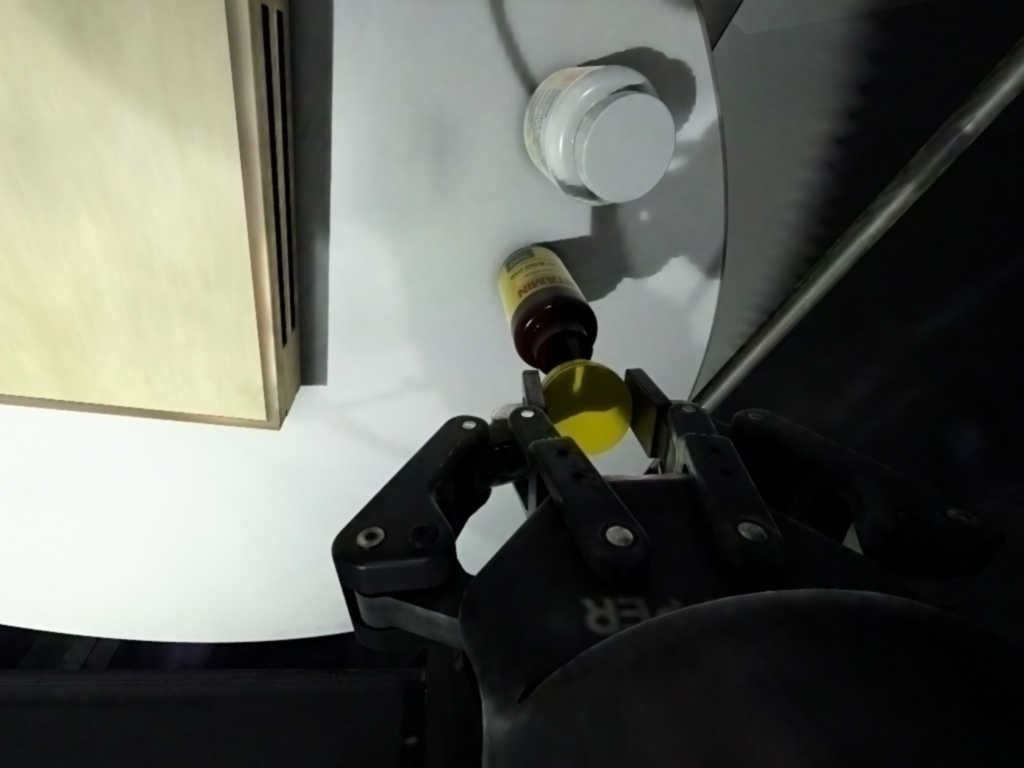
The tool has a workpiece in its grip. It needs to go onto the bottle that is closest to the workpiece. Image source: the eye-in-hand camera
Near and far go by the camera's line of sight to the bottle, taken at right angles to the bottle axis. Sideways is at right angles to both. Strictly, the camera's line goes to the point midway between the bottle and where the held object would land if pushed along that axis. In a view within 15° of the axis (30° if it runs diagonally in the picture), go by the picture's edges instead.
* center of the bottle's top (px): (564, 355)
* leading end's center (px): (579, 403)
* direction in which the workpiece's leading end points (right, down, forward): [-0.02, -0.19, 0.98]
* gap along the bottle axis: 4.79 cm
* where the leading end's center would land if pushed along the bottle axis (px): (555, 346)
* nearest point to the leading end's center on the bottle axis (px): (590, 412)
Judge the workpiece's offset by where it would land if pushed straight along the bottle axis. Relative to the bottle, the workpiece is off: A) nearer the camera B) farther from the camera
A
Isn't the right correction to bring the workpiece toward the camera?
No
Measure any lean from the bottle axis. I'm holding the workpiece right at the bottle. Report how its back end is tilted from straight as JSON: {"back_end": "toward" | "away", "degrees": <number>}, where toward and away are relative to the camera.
{"back_end": "toward", "degrees": 28}
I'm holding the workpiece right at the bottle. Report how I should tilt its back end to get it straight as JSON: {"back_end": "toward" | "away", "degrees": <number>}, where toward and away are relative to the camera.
{"back_end": "away", "degrees": 28}
